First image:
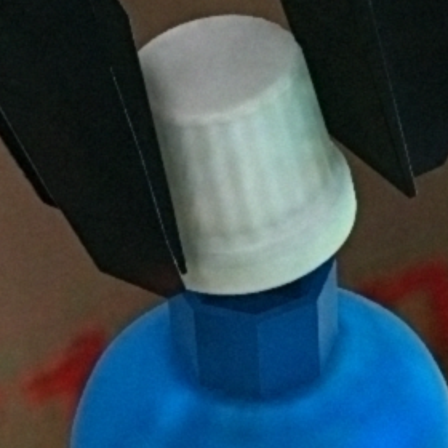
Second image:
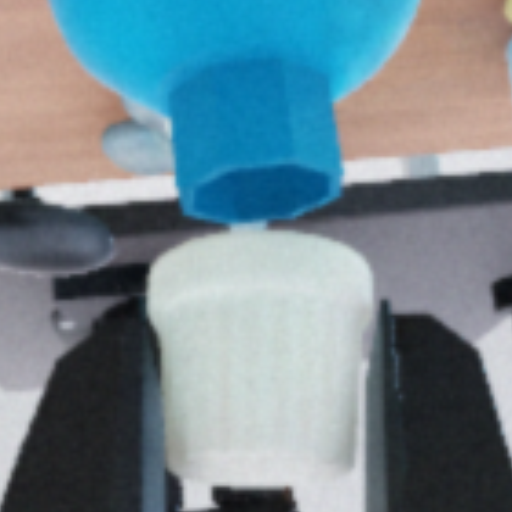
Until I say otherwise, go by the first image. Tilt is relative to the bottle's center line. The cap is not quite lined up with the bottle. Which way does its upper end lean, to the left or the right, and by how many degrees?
To the left, 8°
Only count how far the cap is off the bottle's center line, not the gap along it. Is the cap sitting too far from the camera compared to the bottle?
No
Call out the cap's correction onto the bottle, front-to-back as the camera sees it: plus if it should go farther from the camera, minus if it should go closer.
+2.9 mm
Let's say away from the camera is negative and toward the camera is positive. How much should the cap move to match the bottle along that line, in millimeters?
-2.9 mm
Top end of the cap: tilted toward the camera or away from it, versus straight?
Away
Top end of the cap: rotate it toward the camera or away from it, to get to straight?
Toward
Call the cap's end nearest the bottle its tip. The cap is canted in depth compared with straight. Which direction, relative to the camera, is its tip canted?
Toward the camera
